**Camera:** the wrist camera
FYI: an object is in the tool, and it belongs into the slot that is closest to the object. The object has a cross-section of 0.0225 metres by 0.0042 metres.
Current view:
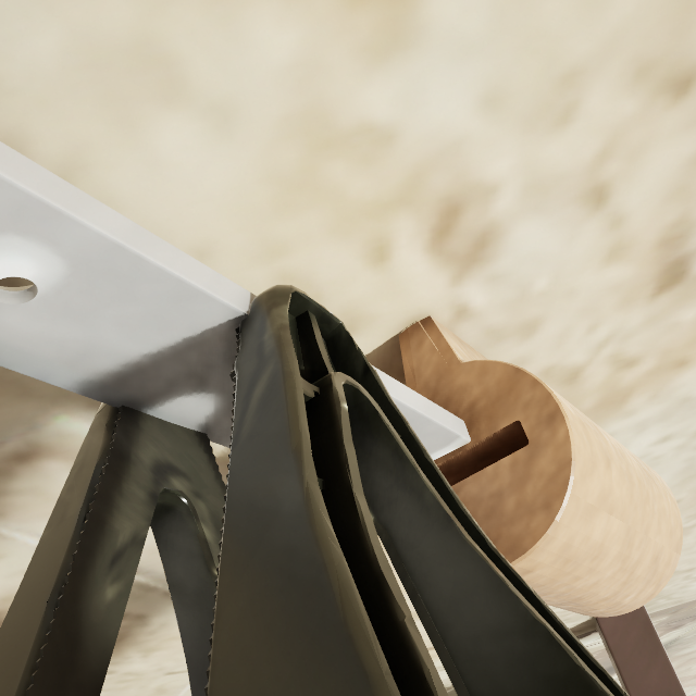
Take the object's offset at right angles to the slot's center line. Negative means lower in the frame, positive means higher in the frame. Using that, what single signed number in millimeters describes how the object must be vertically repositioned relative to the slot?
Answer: +3.4 mm

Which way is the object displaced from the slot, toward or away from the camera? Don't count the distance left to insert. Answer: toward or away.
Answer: away

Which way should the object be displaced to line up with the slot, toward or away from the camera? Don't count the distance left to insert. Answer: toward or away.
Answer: toward

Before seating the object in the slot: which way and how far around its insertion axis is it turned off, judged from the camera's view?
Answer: clockwise 2°

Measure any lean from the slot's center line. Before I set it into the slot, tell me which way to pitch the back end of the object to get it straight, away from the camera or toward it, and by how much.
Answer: Away from the camera by 3°
